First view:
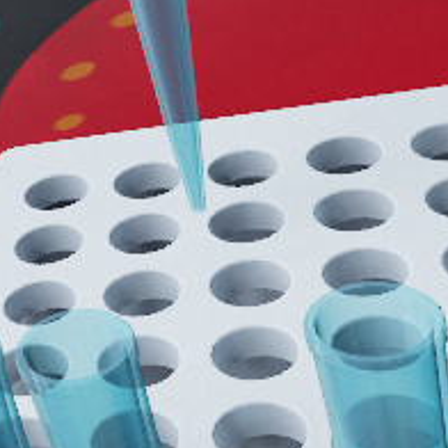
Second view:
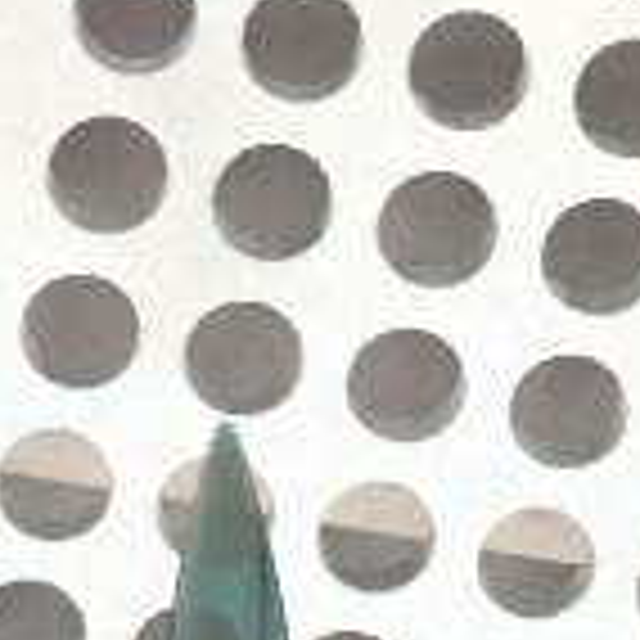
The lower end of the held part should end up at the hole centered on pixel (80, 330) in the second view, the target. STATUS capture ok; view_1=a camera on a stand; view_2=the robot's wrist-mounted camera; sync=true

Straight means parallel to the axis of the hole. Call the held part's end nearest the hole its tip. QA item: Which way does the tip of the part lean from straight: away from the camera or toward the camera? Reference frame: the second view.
The tip leans 3° away from the camera.
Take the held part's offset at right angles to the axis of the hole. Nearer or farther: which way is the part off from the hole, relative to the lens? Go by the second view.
Farther
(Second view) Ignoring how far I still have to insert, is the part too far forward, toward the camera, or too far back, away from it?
It's too far back.
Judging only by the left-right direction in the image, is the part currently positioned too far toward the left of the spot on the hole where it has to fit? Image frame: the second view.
No
